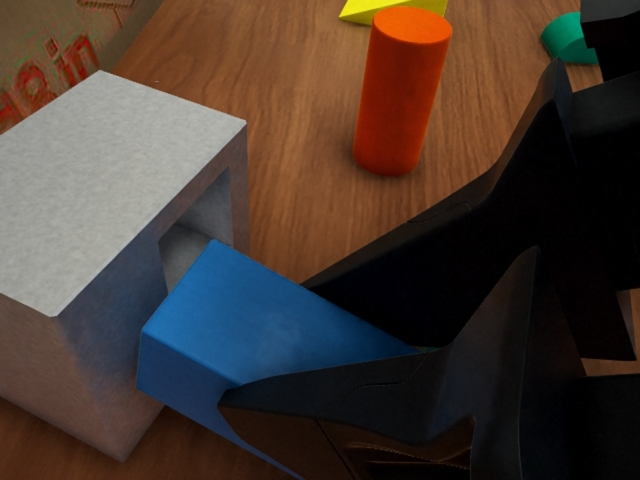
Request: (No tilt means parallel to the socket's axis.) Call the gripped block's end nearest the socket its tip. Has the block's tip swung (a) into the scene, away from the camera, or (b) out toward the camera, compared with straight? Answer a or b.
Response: b

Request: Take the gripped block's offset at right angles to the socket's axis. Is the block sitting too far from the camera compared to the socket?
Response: No

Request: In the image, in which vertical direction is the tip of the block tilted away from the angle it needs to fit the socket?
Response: Up

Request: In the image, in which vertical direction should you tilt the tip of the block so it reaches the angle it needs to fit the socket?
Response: Down

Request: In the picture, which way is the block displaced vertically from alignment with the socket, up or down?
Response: Down
